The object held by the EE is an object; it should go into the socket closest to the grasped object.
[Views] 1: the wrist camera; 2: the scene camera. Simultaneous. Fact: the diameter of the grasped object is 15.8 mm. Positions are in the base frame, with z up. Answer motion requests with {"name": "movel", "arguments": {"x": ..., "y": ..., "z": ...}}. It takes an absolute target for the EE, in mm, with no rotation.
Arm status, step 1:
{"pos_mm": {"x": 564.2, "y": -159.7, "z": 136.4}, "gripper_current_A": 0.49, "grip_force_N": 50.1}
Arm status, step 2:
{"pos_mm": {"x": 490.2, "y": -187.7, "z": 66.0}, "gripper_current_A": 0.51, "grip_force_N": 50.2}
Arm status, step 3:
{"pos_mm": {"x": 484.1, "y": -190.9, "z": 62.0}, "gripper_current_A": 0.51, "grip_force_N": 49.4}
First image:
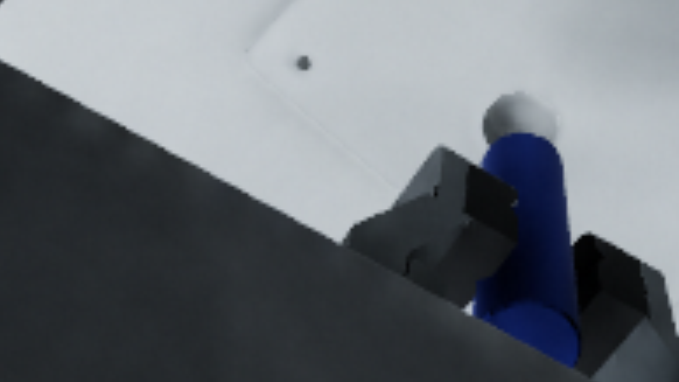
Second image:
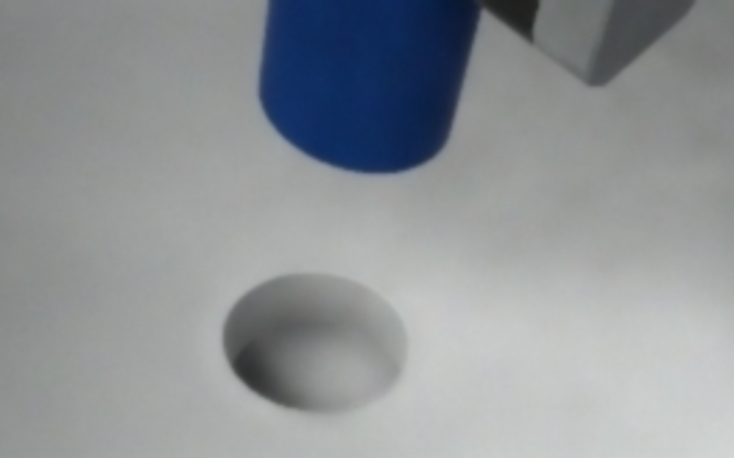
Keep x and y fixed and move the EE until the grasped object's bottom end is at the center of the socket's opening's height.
{"name": "movel", "arguments": {"x": 484.1, "y": -190.9, "z": 36.5}}
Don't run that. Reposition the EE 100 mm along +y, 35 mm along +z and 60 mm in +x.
{"name": "movel", "arguments": {"x": 544.1, "y": -90.9, "z": 97.0}}
